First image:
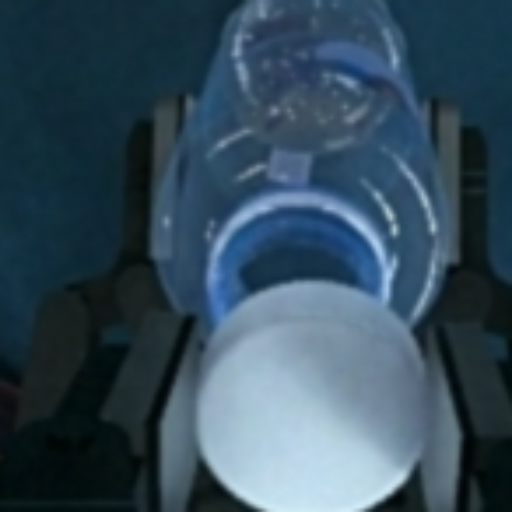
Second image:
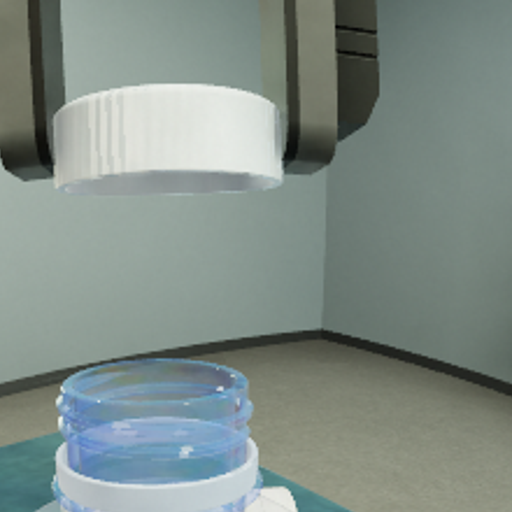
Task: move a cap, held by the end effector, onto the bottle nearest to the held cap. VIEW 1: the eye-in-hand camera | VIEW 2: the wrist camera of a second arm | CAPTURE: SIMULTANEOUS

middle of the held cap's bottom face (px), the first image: (312, 385)
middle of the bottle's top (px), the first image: (296, 313)
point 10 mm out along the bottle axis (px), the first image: (294, 341)
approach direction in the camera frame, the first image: [0.01, -0.22, 0.98]
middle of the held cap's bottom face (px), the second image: (169, 184)
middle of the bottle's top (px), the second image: (154, 378)
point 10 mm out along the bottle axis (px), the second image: (152, 313)
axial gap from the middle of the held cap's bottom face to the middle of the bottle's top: 29 mm
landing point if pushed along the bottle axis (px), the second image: (174, 373)
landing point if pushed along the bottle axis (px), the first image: (315, 297)

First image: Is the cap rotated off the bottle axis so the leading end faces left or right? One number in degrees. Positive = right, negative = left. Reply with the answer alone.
+1

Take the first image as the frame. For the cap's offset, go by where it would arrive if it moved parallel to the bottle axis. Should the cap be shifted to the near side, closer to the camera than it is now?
No

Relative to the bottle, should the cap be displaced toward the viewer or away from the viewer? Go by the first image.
Away from the viewer

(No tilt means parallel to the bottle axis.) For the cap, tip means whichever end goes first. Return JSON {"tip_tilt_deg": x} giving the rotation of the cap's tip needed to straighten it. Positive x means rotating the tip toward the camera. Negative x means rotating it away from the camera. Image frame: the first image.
{"tip_tilt_deg": 4}

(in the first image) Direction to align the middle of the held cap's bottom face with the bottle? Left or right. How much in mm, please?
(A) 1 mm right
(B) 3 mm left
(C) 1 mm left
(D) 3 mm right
B

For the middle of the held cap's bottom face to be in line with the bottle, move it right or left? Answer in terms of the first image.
left
